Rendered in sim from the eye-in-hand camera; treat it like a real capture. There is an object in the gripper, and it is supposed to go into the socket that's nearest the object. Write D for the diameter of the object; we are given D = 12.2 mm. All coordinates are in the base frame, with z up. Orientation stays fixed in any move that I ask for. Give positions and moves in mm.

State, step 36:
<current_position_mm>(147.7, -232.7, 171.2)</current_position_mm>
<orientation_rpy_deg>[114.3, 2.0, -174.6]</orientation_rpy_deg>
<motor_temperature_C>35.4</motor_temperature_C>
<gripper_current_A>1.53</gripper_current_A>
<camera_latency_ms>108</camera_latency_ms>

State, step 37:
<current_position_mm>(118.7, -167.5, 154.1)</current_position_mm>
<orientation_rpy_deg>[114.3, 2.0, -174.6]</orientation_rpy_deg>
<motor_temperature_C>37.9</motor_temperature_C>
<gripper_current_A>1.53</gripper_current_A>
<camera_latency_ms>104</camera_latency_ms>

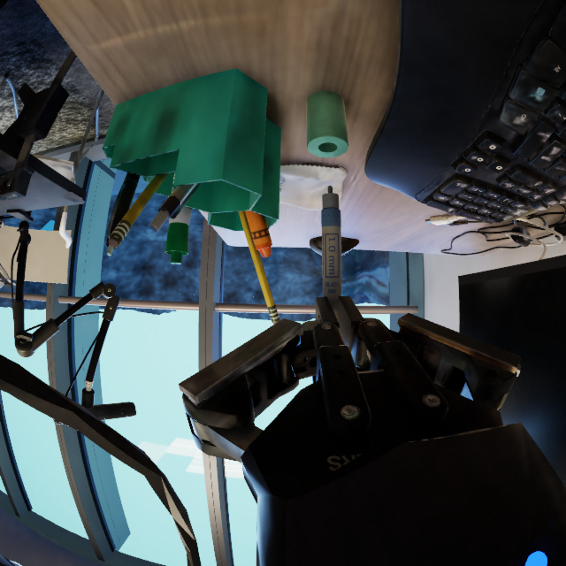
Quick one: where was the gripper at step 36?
(147.7, -232.7, 171.2)
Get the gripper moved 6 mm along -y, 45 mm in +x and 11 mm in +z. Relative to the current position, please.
(45.0, -6.0, 11.0)
